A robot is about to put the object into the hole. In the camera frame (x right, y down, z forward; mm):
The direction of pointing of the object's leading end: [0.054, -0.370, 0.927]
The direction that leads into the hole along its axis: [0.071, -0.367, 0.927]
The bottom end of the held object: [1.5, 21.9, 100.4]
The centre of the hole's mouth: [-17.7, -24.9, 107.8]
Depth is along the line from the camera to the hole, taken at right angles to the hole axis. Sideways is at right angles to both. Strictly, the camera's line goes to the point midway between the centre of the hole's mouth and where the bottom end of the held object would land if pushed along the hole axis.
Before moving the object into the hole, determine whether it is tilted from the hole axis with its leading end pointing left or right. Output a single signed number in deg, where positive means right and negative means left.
-1

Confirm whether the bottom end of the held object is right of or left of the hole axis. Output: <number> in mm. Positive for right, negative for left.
35

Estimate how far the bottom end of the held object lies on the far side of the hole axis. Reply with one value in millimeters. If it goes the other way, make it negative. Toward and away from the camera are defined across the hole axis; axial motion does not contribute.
30
